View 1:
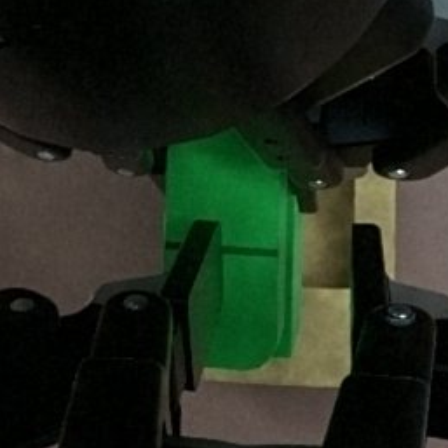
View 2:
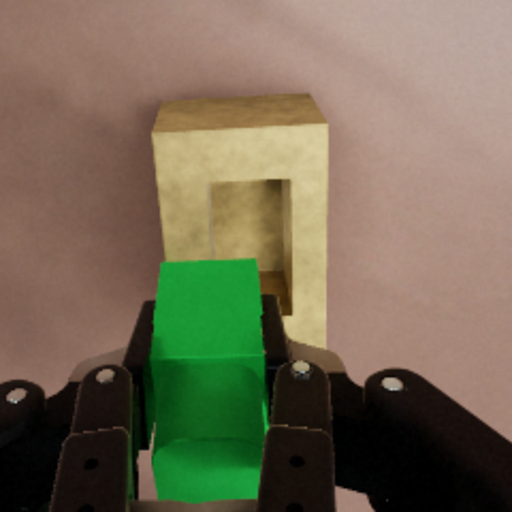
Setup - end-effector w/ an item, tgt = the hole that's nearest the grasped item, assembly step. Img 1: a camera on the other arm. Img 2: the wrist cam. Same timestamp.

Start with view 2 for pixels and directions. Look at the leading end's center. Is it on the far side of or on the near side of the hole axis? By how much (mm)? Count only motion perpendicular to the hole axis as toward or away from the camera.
far side, 11.0 mm

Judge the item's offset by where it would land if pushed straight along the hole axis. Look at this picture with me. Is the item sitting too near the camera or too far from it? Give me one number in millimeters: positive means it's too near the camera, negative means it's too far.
-11.0 mm
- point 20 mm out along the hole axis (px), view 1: (304, 194)
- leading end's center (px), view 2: (213, 329)
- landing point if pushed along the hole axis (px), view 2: (214, 276)

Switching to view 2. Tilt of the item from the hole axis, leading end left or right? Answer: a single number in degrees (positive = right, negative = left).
0
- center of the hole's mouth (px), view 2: (251, 252)
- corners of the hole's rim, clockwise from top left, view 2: (205, 182), (291, 178), (293, 315), (216, 318)
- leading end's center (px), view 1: (250, 226)
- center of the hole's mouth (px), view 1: (307, 196)
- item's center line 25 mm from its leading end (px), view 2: (213, 396)
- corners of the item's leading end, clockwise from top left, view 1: (204, 122), (305, 127), (300, 327), (198, 320)

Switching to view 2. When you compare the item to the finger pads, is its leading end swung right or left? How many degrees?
0°
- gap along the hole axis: 28.7 mm

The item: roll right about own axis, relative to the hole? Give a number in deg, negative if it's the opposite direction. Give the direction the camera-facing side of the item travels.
0
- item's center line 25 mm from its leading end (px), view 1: (239, 235)
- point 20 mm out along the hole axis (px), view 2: (255, 285)

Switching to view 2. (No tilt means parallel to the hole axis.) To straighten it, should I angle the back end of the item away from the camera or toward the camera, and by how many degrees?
Toward the camera, 5 degrees
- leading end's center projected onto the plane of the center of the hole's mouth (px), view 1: (261, 226)
